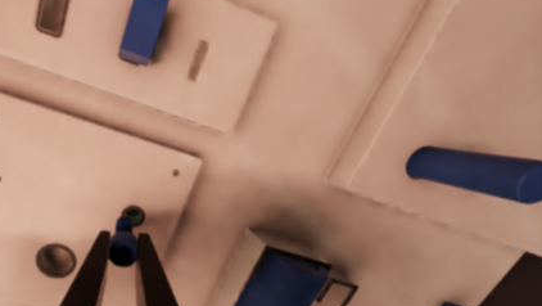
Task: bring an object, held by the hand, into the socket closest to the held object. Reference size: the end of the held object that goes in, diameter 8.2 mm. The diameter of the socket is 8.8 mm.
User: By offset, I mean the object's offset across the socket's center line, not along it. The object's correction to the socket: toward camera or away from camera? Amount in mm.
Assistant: Toward camera, 2.3 mm.
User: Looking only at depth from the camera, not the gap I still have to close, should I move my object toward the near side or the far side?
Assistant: Toward the near side.
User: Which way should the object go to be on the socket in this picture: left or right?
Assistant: right
